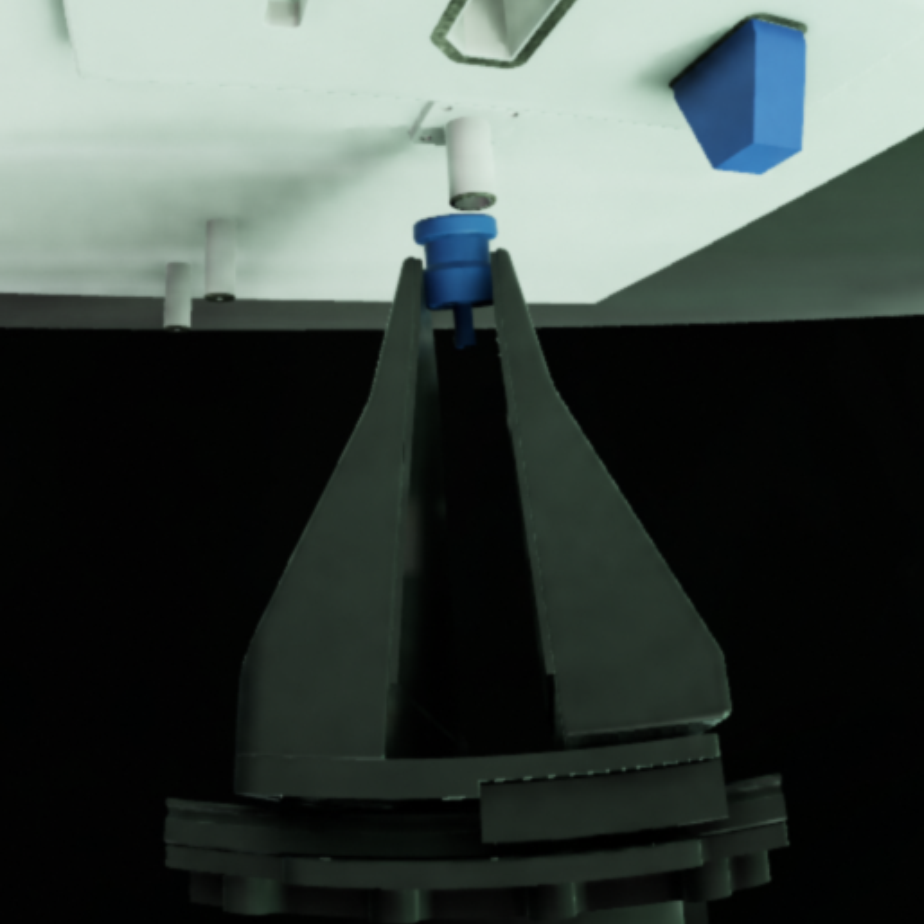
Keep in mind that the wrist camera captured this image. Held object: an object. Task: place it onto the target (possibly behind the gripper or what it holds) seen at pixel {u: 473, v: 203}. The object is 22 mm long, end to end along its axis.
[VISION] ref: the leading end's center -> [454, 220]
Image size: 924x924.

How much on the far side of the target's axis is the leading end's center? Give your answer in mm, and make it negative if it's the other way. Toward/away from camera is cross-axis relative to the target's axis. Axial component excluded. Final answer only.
-0.3
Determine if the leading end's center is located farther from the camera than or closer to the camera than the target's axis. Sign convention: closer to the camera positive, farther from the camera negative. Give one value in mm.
+0.3
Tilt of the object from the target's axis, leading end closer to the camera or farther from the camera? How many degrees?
8° closer
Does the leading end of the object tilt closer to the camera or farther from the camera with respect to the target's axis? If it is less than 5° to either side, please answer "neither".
closer
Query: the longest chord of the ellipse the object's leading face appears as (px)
84
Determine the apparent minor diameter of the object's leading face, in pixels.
16
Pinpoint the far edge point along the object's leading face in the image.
[455, 228]
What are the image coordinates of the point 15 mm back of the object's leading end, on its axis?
[462, 306]
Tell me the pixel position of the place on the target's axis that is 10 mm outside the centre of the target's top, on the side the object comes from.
[477, 257]
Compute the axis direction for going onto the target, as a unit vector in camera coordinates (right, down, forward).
[-0.08, -0.96, 0.27]
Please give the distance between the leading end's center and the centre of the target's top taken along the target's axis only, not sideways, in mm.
3.0
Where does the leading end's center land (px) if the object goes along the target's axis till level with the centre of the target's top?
[453, 204]
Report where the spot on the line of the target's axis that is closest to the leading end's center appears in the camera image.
[474, 219]
